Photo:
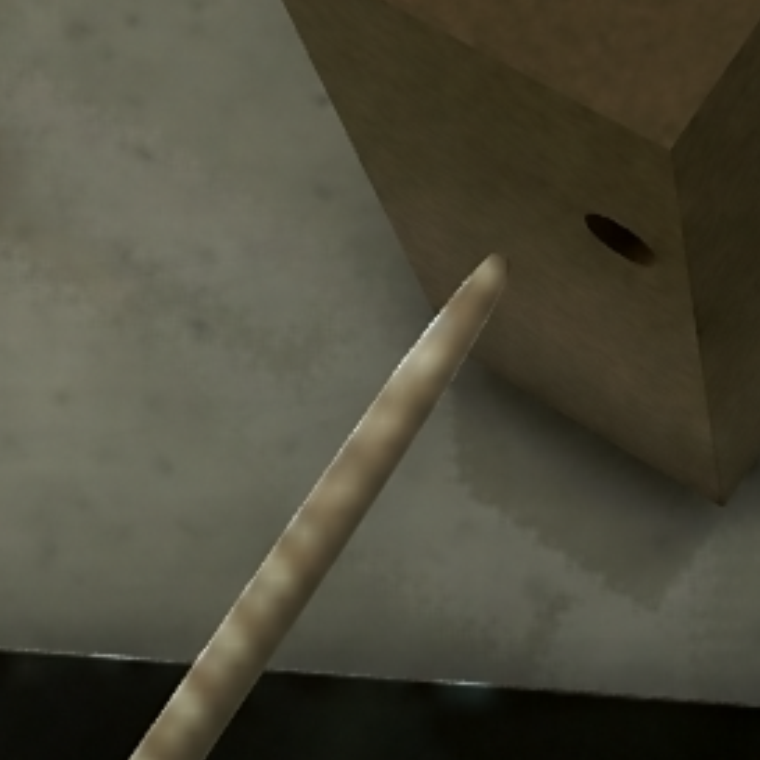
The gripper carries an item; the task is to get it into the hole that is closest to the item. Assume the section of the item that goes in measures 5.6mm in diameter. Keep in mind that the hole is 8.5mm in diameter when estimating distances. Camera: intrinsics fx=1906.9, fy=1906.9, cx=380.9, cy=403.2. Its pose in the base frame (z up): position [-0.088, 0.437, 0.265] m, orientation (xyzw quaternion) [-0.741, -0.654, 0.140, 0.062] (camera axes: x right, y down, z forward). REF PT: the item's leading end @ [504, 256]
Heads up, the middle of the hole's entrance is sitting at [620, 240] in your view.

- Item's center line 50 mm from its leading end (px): [214, 687]
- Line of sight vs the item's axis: 74 deg

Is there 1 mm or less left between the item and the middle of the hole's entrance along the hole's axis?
No
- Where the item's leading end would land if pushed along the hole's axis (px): [553, 187]
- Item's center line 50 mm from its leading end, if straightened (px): [206, 682]

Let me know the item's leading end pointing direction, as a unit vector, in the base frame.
[-0.77, 0.64, -0.01]

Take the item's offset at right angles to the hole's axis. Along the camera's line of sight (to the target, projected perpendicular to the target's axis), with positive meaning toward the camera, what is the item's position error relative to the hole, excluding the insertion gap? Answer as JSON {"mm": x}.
{"mm": 1.9}

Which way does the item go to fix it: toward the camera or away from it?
Away from the camera, 1.9 mm.

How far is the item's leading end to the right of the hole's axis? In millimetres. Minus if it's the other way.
-8.5

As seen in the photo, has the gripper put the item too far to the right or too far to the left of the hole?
It has put it too far to the left.

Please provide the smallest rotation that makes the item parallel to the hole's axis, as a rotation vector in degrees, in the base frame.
[1, 1, -1]

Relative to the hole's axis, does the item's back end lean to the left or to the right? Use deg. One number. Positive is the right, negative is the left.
+1
